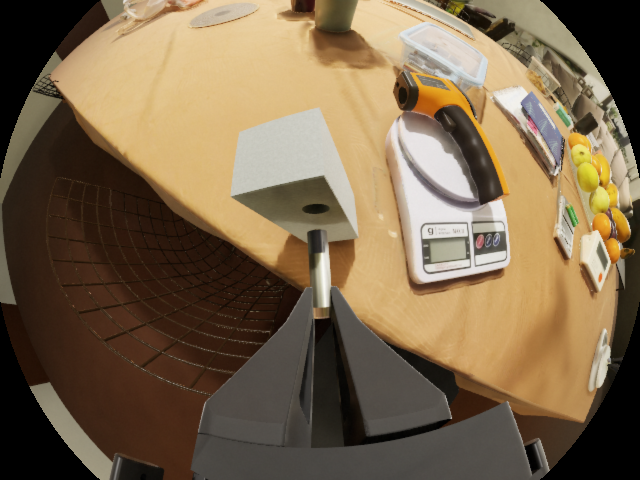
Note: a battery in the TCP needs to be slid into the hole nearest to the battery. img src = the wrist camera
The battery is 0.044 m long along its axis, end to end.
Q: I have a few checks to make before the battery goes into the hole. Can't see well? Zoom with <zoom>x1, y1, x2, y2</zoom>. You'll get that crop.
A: <zoom>260, 170, 390, 300</zoom>
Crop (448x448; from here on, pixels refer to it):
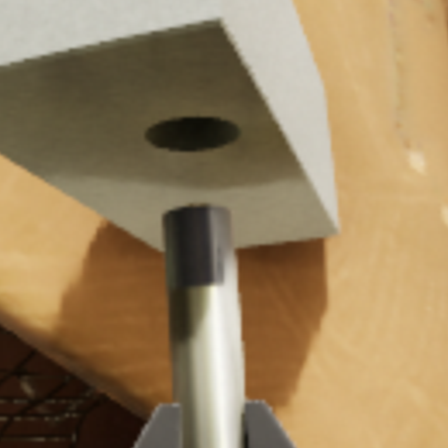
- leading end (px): (196, 205)
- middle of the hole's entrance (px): (193, 134)
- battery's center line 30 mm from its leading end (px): (209, 410)
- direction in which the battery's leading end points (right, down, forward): [-0.06, -0.98, 0.20]
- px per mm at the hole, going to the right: 6.8
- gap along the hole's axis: 10 mm
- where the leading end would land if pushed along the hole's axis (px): (193, 141)
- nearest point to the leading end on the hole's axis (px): (196, 199)
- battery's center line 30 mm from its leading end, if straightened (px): (207, 410)
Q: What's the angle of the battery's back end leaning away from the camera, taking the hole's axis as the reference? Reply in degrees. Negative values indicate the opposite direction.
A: 2
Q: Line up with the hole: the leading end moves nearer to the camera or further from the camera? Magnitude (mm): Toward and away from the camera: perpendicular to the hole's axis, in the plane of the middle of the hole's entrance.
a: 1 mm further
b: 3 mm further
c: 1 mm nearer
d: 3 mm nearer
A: d
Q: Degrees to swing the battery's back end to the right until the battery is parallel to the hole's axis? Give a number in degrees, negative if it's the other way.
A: -1
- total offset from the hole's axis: 3 mm
